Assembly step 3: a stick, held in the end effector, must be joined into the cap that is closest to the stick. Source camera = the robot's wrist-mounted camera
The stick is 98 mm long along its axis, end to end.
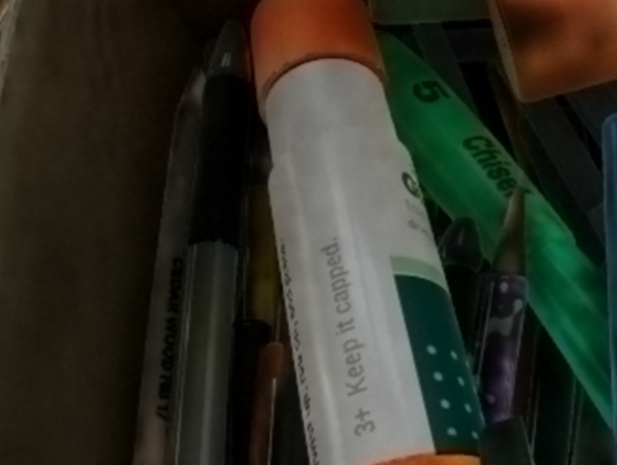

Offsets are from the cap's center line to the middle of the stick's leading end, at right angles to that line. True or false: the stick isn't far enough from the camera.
True
